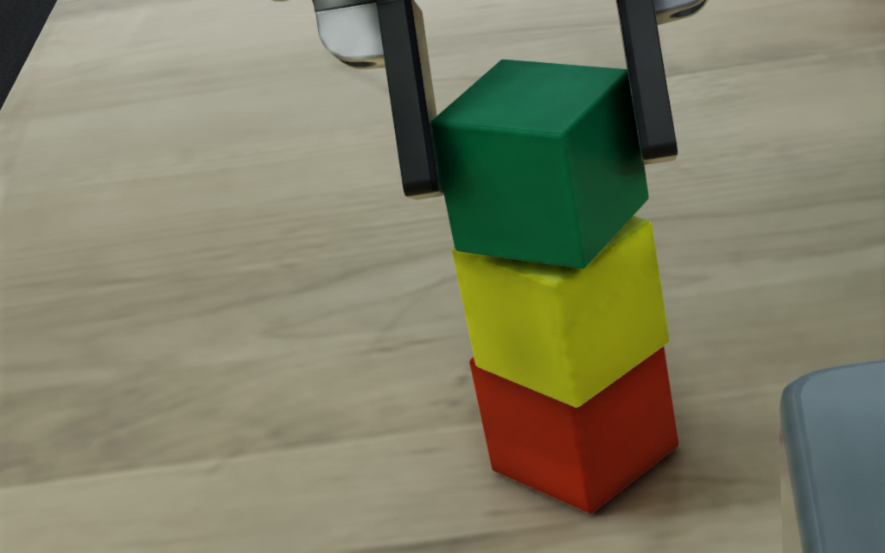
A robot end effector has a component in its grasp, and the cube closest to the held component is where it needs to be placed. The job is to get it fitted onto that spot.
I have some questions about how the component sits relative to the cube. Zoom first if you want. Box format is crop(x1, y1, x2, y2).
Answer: crop(390, 0, 810, 420)
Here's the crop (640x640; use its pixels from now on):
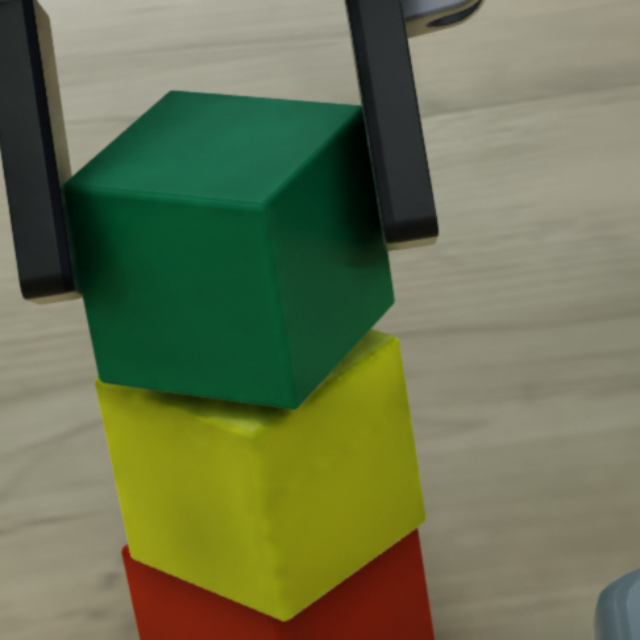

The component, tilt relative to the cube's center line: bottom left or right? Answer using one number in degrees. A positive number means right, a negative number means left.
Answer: 0

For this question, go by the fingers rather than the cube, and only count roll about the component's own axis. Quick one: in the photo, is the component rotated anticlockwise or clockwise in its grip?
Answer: It's rotated clockwise in its grip.

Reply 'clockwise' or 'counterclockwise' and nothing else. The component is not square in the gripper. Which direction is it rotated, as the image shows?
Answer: clockwise

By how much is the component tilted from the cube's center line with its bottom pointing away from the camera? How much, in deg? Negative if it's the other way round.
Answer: 0

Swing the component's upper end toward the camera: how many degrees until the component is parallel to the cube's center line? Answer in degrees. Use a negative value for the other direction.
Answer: 0

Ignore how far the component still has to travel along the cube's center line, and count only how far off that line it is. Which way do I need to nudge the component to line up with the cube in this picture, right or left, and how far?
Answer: Left, 1 mm

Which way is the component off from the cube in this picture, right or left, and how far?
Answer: Right, 1 mm

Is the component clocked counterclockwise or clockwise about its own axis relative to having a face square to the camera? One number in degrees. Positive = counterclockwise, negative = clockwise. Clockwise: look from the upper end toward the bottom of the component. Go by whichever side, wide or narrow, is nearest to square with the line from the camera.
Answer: -33

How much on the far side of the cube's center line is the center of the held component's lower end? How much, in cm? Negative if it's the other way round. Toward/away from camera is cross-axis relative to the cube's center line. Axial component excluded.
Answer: -0.2

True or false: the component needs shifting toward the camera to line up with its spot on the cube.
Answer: False

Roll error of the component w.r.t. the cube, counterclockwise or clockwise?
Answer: counterclockwise

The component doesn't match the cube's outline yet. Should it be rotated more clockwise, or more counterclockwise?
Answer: It should be rotated more clockwise.
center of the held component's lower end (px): [248, 344]
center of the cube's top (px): [245, 356]
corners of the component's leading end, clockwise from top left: [97, 385], [204, 281], [397, 303], [297, 413]
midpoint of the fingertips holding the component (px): [235, 280]
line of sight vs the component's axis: 62°
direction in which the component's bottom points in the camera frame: [0.18, 0.86, 0.49]
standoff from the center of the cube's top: 0.3 cm
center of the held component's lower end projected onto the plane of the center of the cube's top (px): [251, 361]
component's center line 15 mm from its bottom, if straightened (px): [230, 243]
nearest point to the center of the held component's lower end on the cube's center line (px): [242, 339]
